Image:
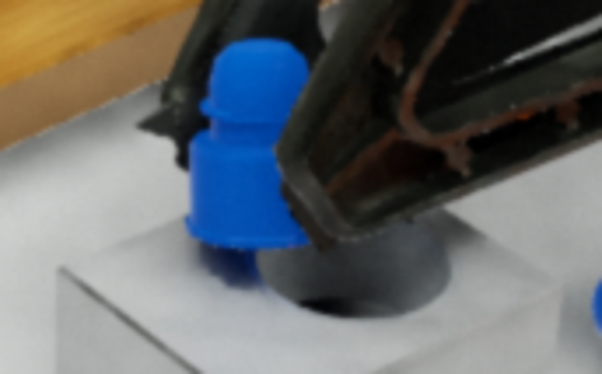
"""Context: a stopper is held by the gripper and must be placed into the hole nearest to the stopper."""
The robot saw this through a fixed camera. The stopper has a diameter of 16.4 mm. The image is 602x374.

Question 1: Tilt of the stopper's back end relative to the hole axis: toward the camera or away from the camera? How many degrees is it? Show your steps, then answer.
If it were straight, the stopper would be seen about 57° from end-on
It's seen about 73° from end-on
Its back end leans 73 - 57 = 16° away from the camera, so its bottom points toward the camera
Final answer: away, 16°
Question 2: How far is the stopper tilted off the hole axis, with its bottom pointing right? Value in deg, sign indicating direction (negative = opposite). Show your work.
Bottom at [261, 227]
20 mm back along its center line: [259, 46]
If it were straight, that would be at [272, 65]
The difference has a component of 15.4 px left
At about 9.55 px/mm, that's 15.4 / 9.55 = 1.6 mm
Its back end leans asin(1.6 / 20) = 5° that way, so its bottom points right
Final answer: 5
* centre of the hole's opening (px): [353, 263]
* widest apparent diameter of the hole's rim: 195 px
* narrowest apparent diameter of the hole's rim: 108 px
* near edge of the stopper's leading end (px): [256, 249]
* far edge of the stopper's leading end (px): [266, 205]
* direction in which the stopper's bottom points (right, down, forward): [0.02, 0.97, 0.24]
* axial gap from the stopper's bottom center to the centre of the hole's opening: 4.0 mm
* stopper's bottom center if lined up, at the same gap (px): [356, 232]
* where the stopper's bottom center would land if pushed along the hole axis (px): [259, 257]
